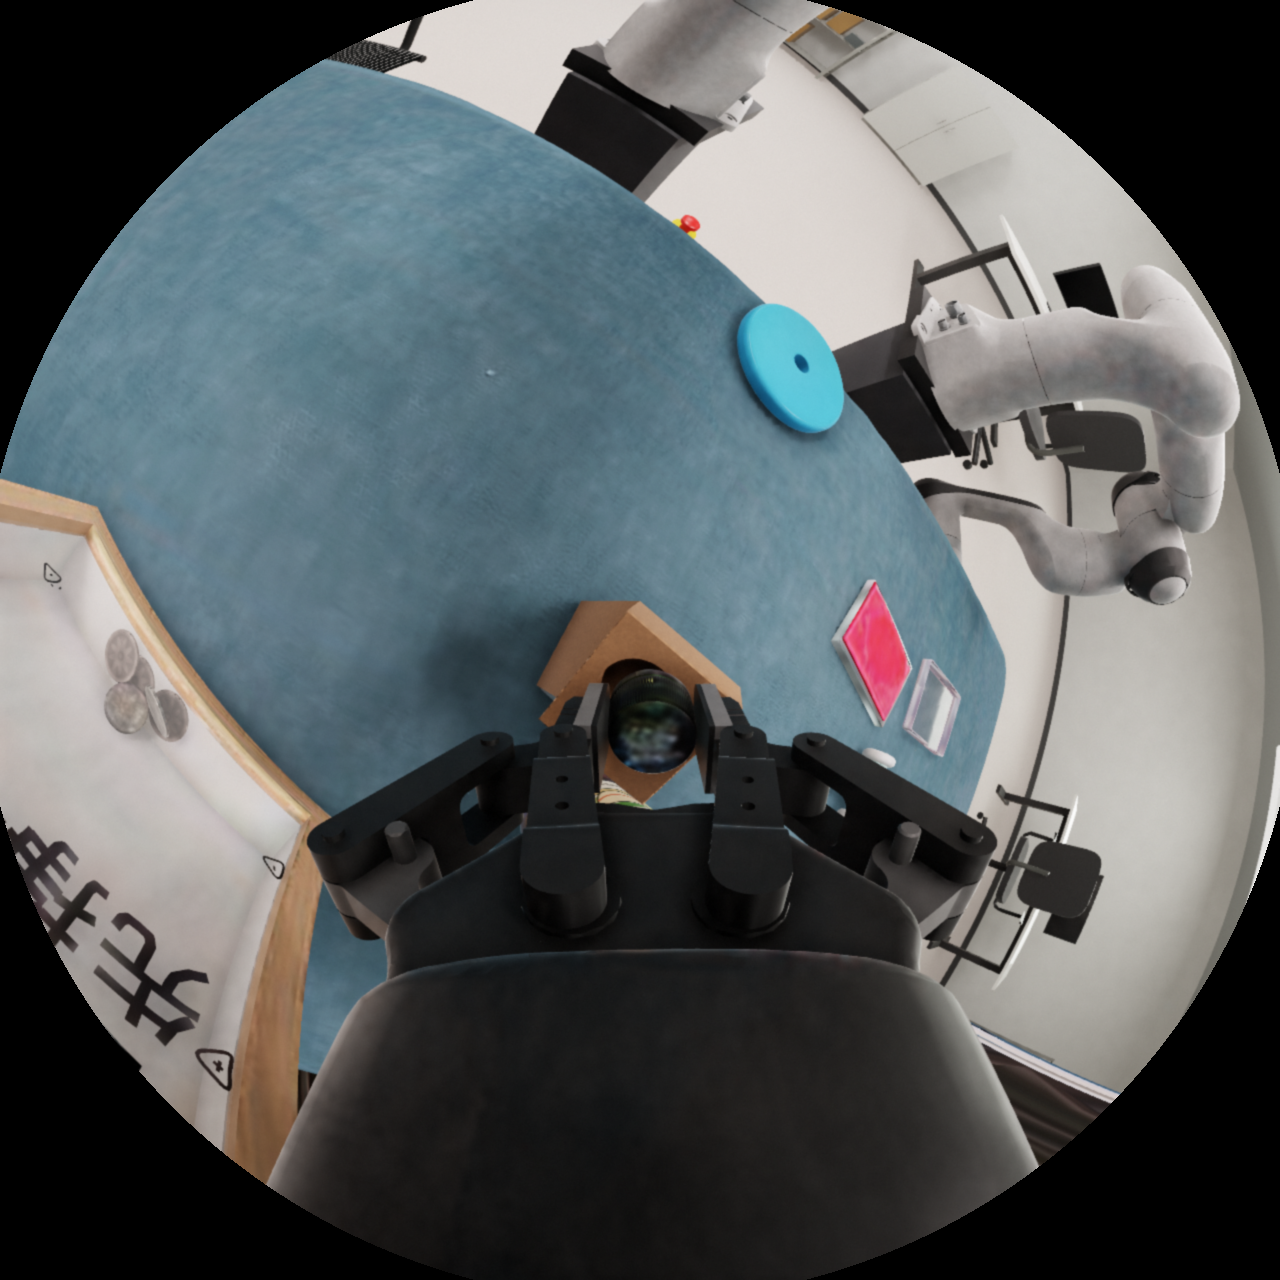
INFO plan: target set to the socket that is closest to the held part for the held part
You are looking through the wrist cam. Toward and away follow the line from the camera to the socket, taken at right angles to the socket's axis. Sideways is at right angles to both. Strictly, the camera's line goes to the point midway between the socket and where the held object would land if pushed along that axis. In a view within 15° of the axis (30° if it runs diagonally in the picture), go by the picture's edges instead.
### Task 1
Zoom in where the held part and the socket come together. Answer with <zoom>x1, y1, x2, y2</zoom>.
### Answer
<zoom>510, 550, 750, 790</zoom>
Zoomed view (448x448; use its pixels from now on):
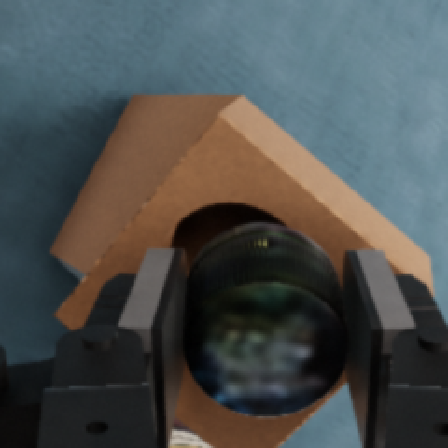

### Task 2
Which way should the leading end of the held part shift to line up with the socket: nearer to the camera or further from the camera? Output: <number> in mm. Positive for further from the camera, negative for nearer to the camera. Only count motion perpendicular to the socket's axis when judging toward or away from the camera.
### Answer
5

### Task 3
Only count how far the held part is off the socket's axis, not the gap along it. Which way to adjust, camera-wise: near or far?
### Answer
Far.

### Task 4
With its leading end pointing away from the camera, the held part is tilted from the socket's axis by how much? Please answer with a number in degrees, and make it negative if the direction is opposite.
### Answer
-7

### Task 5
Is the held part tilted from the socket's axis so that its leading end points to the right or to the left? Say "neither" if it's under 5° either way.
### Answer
Left

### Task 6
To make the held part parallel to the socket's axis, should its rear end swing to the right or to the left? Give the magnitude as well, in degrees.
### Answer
14° left

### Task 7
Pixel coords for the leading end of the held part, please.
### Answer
(263, 290)

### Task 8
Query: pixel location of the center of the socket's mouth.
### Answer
(234, 285)

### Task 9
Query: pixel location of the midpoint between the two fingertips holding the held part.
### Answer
(264, 311)

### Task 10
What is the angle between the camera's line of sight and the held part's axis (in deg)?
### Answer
33

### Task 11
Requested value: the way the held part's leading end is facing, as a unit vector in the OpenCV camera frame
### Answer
[-0.01, -0.42, 0.91]

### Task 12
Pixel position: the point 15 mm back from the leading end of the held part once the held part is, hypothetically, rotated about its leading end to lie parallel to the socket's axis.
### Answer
(250, 320)

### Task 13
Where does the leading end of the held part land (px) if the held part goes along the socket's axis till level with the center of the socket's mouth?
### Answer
(268, 278)
